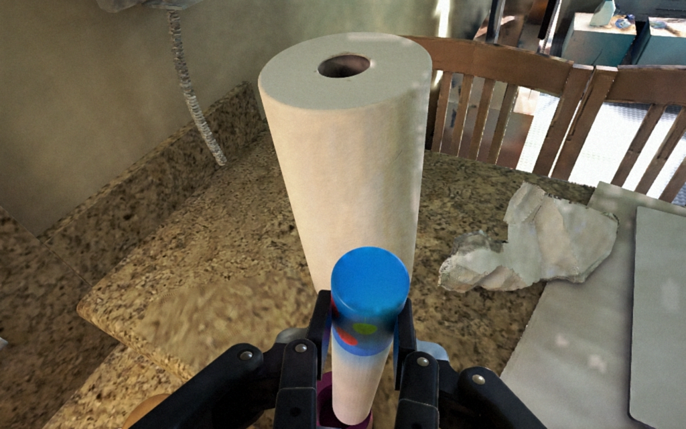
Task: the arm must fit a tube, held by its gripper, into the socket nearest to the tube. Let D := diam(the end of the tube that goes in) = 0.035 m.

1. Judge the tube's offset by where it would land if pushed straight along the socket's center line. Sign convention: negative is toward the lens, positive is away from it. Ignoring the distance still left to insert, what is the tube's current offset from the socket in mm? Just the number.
-4.4
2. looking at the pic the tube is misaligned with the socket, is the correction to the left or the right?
to the left
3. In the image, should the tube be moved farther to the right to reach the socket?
No
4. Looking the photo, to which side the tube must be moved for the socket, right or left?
Left
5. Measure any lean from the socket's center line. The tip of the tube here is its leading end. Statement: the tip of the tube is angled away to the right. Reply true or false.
false
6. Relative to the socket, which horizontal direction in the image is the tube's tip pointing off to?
Left
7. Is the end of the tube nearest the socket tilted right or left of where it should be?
left
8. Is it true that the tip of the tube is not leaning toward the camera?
Yes
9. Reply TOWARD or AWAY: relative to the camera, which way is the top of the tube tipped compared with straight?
TOWARD
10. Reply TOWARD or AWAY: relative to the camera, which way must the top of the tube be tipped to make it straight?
AWAY
